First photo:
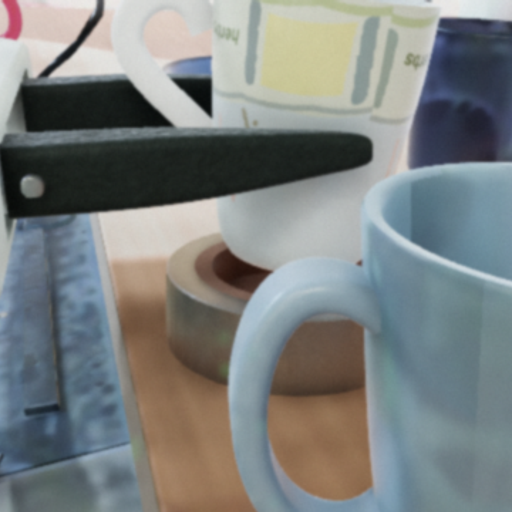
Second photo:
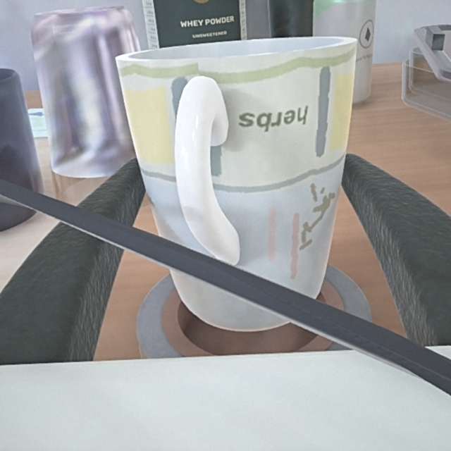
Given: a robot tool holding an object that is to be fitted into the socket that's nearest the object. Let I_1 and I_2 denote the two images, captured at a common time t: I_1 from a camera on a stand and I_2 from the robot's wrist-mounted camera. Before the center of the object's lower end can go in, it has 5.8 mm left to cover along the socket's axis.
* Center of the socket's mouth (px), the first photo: (292, 267)
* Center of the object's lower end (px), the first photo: (292, 251)
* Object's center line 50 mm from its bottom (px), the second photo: (242, 167)

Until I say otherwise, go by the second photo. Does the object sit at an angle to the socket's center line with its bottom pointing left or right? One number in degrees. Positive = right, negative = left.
0

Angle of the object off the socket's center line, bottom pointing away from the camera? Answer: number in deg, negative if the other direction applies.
-4

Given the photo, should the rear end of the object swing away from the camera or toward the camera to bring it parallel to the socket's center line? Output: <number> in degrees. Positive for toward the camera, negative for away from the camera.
4
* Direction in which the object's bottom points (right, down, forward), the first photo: [-0.14, 0.91, 0.39]
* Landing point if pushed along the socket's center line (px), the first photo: (291, 266)
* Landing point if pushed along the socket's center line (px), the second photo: (250, 307)
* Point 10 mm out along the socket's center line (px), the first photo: (293, 240)
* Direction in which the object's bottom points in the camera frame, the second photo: [0.07, 0.91, 0.40]
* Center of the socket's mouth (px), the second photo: (251, 306)
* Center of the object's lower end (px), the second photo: (249, 295)

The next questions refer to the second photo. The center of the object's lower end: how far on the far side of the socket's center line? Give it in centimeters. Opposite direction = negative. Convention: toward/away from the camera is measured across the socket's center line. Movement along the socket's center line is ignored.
-0.02

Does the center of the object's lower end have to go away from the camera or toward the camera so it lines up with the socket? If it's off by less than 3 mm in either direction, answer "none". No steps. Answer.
none
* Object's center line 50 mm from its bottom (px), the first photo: (312, 109)

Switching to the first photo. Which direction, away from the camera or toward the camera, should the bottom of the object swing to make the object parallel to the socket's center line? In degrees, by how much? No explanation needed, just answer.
Away, 1 degree
